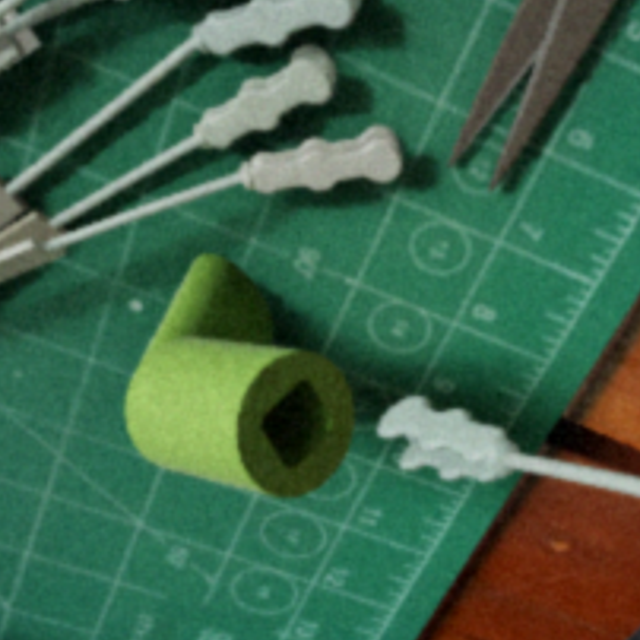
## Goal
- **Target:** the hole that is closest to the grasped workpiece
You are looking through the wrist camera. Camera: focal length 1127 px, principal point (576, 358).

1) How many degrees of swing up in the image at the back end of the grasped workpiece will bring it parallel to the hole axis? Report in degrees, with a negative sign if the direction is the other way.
5
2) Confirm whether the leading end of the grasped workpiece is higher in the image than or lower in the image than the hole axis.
Higher
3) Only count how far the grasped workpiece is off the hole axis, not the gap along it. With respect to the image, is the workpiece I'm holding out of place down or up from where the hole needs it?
up
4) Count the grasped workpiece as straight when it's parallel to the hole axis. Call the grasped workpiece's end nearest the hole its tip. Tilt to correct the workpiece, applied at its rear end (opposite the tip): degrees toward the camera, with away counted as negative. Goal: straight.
-11°
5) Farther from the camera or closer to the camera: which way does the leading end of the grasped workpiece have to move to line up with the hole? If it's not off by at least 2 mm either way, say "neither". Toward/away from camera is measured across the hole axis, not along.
neither
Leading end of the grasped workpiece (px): (401, 429)
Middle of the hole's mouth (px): (298, 424)
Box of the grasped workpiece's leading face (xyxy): [373, 397, 425, 459]
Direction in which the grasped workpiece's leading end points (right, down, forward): [-0.65, -0.13, 0.75]
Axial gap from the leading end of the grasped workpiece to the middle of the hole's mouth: 27.6 mm
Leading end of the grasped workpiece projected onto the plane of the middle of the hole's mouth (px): (302, 411)
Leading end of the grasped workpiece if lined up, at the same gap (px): (397, 443)
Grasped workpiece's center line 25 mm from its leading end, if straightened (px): (507, 448)
